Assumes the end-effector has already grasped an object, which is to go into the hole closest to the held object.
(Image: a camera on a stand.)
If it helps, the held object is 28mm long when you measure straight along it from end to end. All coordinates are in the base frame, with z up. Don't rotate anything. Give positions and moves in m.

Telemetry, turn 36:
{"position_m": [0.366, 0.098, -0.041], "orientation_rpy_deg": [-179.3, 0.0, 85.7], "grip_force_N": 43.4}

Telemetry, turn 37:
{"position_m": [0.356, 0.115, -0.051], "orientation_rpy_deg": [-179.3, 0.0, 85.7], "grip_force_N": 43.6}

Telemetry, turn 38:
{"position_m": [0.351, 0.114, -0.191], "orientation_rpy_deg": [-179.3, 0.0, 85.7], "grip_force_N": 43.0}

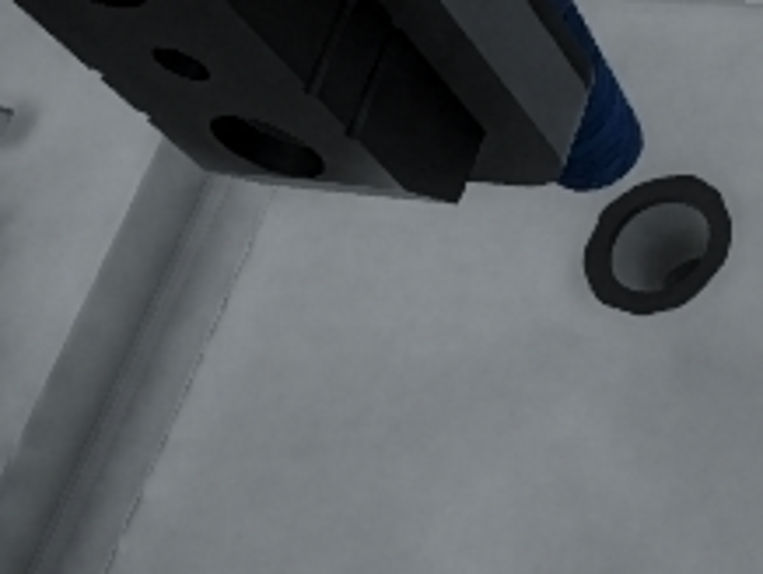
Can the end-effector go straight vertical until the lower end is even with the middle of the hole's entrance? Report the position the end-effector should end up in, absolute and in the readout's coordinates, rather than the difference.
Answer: [0.351, 0.114, -0.205]
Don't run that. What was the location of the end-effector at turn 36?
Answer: [0.366, 0.098, -0.041]
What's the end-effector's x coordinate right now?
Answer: 0.351 m
